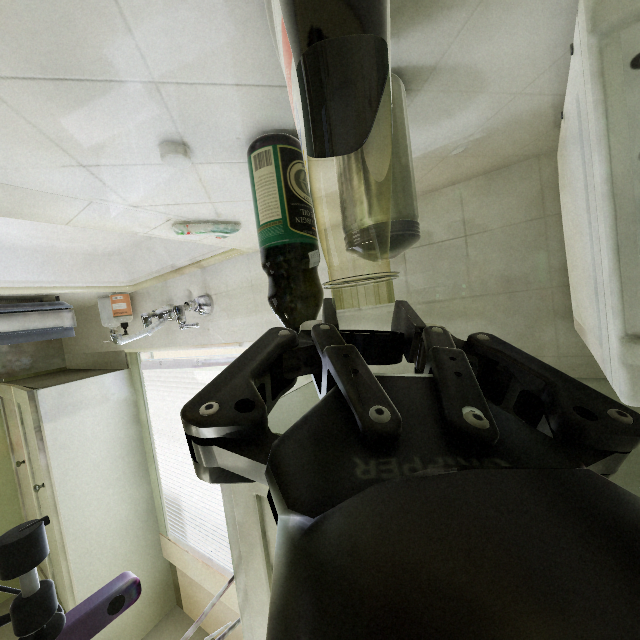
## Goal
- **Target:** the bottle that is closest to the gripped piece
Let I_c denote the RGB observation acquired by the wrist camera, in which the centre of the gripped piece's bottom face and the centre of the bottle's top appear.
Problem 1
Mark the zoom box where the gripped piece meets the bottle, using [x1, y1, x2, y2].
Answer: [310, 270, 420, 380]
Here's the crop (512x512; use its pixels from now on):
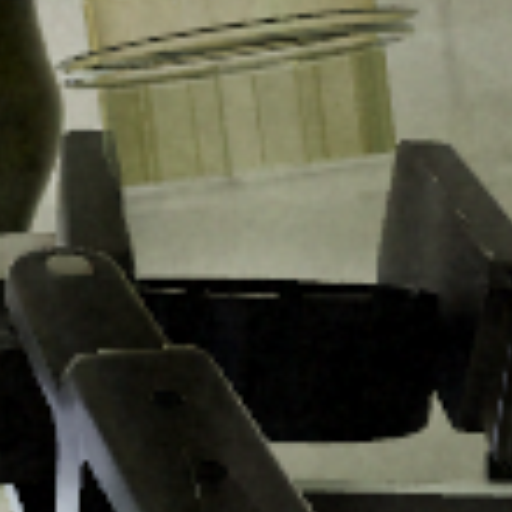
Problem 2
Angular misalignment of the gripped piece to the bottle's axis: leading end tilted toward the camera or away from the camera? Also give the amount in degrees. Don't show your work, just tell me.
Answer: 3° away
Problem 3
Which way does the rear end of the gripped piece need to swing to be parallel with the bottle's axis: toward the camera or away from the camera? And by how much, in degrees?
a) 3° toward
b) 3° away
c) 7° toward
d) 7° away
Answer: b
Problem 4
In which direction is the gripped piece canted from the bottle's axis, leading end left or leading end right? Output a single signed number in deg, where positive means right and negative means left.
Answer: 9
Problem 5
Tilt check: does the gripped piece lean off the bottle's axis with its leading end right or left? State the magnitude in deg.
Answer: 9° right
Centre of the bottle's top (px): (248, 170)
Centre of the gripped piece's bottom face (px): (266, 285)
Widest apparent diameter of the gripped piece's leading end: 338 px
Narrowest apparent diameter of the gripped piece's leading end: 19 px
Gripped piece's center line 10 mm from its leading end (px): (263, 366)
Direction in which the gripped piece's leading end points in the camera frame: [0.03, -1.00, -0.02]
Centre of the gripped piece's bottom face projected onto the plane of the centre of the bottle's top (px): (251, 170)
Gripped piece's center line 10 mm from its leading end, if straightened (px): (277, 365)
